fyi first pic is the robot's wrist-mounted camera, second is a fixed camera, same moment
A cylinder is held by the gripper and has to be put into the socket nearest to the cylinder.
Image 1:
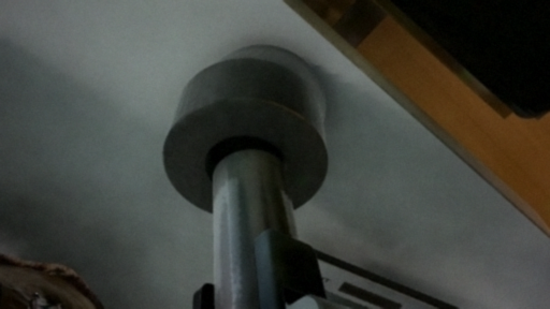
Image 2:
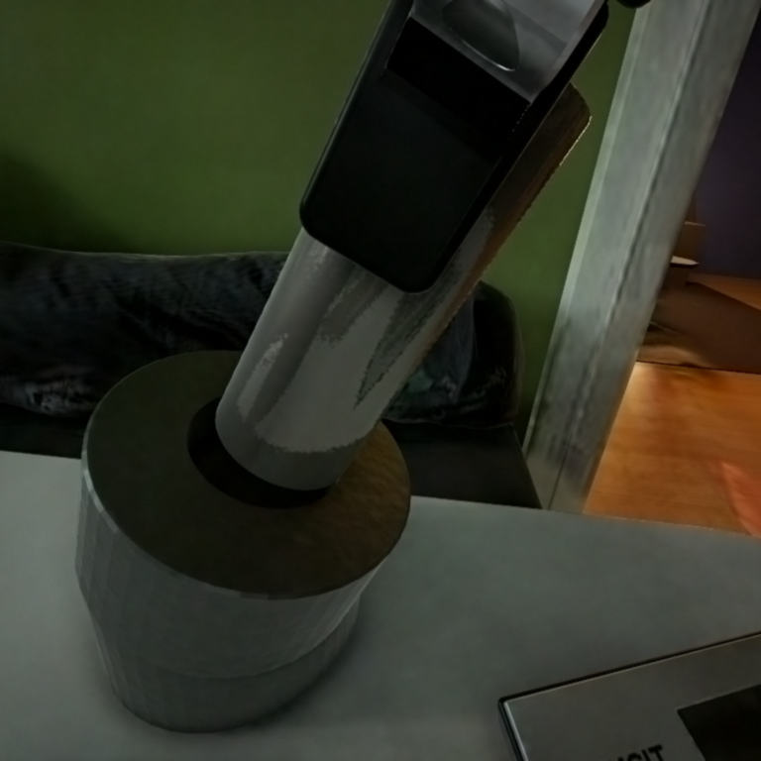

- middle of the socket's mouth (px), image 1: (245, 167)
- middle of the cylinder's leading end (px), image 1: (249, 176)
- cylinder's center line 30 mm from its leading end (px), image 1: (255, 229)
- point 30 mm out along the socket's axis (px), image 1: (241, 219)
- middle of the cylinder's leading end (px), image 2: (284, 435)
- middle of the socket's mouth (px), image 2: (270, 443)
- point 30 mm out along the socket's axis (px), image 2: (310, 340)
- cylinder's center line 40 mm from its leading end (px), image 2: (369, 290)
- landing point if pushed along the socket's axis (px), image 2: (279, 447)
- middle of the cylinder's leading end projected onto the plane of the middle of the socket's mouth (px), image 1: (250, 170)
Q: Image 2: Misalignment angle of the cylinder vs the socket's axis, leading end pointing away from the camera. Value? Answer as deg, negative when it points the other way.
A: -4
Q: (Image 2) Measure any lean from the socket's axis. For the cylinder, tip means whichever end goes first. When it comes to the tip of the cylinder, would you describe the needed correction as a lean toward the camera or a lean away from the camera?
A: Away
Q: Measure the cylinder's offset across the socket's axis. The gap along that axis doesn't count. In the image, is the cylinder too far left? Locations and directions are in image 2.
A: No
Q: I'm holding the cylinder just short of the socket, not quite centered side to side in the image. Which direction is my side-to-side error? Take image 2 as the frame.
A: Rightward.
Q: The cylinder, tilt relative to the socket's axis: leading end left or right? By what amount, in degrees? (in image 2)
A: left, 6°
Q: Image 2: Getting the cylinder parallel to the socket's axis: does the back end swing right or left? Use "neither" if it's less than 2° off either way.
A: left
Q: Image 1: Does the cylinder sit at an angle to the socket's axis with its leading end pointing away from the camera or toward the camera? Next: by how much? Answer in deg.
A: 0°
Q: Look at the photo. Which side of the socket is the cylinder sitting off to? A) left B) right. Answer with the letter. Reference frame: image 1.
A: B
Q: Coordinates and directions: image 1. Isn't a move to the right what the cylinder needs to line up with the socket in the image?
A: No
